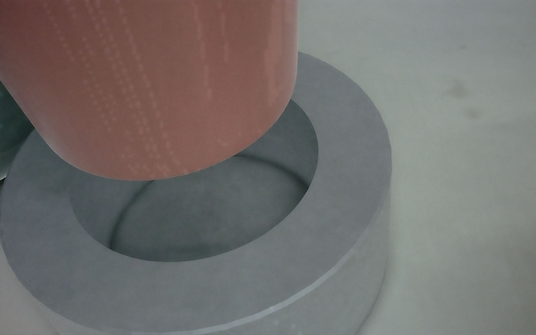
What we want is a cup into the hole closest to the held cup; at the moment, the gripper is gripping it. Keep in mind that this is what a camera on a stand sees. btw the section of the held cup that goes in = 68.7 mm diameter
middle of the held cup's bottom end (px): (169, 88)
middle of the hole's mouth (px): (192, 156)
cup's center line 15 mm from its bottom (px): (153, 36)
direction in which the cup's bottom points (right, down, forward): [0.12, 0.67, 0.73]
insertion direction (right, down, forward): [0.12, 0.68, 0.73]
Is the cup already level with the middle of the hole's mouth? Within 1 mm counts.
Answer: no
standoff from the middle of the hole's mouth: 30.9 mm
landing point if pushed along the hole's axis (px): (195, 175)
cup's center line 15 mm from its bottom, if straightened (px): (153, 36)
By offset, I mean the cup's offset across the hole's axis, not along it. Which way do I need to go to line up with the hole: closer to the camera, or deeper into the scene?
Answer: Deeper into the scene.
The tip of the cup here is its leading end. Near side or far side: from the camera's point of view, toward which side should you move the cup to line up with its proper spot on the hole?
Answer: Far side
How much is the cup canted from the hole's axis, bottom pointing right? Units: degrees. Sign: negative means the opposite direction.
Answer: 0
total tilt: 0°
